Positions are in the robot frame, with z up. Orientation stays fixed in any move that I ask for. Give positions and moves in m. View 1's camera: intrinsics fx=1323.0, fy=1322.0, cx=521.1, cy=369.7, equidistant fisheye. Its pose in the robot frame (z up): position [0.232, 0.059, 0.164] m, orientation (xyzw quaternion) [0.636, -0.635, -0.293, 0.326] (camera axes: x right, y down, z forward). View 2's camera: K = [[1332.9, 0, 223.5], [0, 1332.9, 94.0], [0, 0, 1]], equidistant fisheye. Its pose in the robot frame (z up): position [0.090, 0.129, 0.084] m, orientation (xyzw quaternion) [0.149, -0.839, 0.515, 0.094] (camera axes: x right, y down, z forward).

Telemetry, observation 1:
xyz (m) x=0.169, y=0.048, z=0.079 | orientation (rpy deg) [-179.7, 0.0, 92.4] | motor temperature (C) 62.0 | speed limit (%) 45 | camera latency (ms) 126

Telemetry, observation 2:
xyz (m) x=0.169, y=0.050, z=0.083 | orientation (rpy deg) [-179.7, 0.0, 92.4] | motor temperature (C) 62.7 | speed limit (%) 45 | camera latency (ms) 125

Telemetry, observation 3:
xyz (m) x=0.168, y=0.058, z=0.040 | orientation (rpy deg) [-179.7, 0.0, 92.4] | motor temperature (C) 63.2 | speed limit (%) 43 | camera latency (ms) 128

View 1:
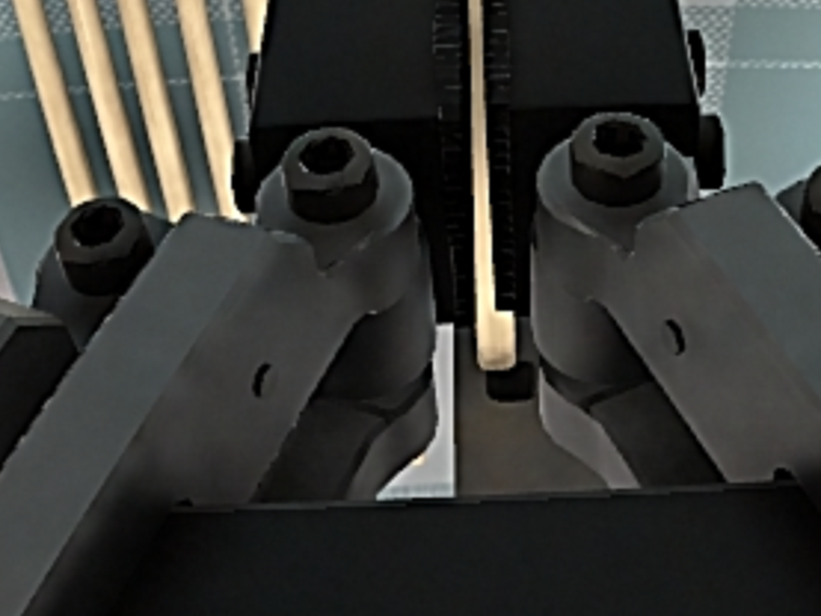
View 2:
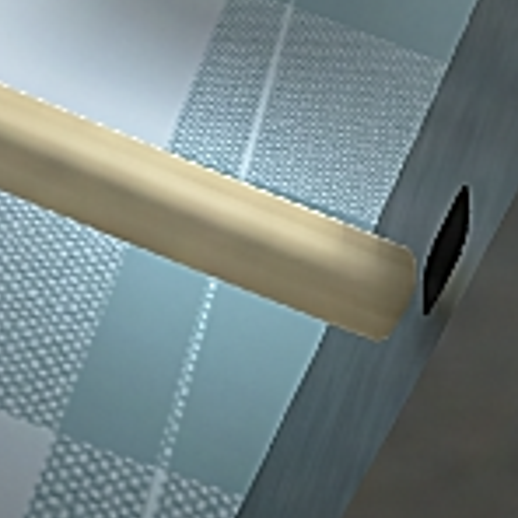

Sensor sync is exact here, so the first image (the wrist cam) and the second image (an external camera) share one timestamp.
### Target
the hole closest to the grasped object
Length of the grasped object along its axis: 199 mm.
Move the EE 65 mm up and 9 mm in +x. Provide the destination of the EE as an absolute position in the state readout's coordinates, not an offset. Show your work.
Now at x=0.168, y=0.058, z=0.040
Move by x=0.009, y=0.000, z=0.065
x: 0.168 + 0.009 = 0.177
y: 0.058 + 0.000 = 0.058
z: 0.040 + 0.065 = 0.105
Final answer: x=0.177, y=0.058, z=0.105
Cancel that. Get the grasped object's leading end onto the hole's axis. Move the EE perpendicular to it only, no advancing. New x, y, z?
x=0.168, y=0.056, z=0.043
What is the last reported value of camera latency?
128 ms
